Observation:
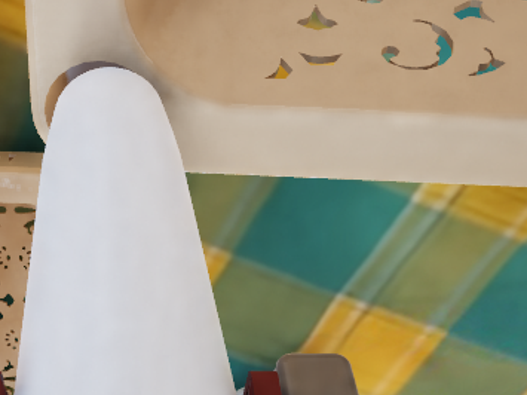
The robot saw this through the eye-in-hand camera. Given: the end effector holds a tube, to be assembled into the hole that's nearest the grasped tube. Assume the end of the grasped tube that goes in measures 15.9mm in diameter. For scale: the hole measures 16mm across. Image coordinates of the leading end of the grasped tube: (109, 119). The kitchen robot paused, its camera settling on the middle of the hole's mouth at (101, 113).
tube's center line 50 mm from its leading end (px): (119, 317)
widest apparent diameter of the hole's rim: 115 px
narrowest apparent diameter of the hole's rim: 101 px
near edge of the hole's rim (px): (110, 61)
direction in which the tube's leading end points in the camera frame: [0.00, -0.46, 0.89]
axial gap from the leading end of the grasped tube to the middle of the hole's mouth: 6.1 mm
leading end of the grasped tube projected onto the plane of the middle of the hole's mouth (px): (112, 99)
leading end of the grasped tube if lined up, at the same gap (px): (96, 133)

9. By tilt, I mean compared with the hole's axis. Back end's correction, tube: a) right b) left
b

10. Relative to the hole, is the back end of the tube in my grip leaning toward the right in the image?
Yes

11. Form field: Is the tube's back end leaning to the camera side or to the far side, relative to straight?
The back end leans 9° to the camera side.

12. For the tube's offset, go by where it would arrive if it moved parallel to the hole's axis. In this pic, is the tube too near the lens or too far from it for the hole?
Too near

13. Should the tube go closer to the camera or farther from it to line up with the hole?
Farther
